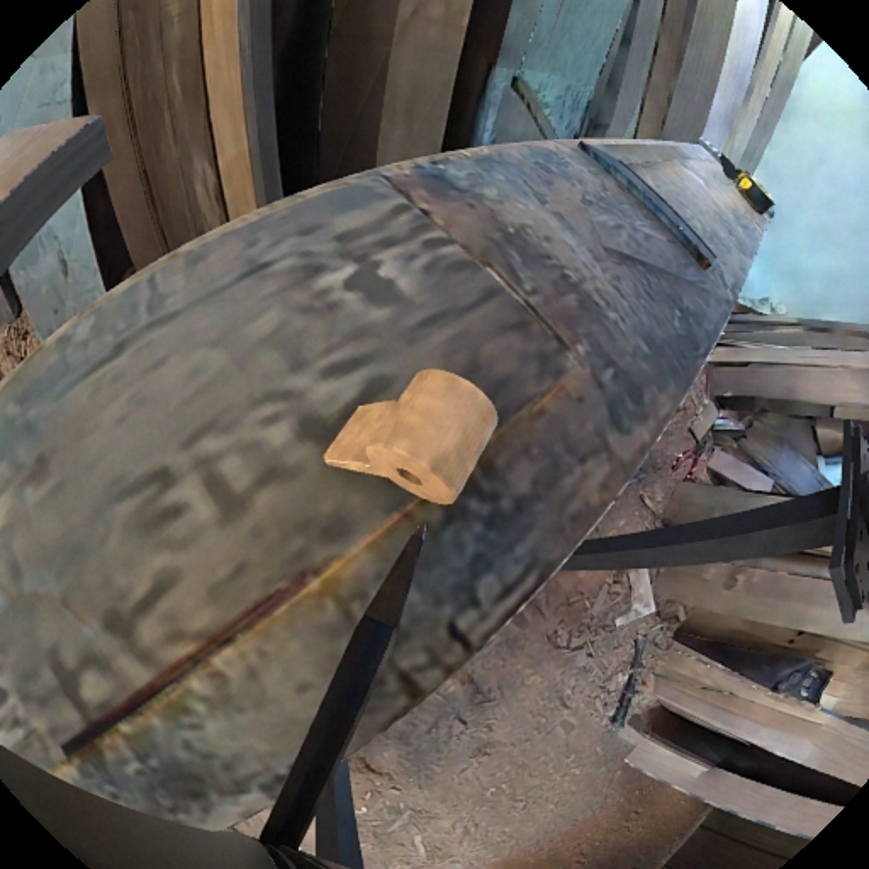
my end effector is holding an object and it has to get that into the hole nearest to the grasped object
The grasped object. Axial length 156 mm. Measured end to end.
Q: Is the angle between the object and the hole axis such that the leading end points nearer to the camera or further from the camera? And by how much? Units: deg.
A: 5° further
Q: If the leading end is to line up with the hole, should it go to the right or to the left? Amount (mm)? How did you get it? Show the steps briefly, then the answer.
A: Leading end at (423, 523), hole at (409, 476)
Gap along the axis ≈ 6.5 mm
Pushed straight in, it lands at (440, 494)
Its miss has a component of 35.8 px to the right
Scale that way ≈ 5.18 px/mm
Offset = 35.8 / 5.18 = 6.9 mm
Answer: 6.9 mm left
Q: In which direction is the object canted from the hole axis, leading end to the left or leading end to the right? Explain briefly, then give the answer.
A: Leading end at (423, 523)
50 mm back along its center line: (317, 762)
If it were straight, that would be at (291, 740)
The difference has a component of 32.1 px to the right
At about 5.62 px/mm, that's 32.1 / 5.62 = 5.7 mm
Its back end leans asin(5.7 / 50) = 7° that way, so its leading end points to the left
Answer: left
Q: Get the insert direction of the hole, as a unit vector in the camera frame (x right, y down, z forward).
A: [0.48, -0.78, 0.40]
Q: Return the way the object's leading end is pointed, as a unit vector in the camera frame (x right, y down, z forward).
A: [0.36, -0.80, 0.48]
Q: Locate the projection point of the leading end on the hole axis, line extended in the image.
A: (391, 504)
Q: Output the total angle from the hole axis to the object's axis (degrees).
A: 8
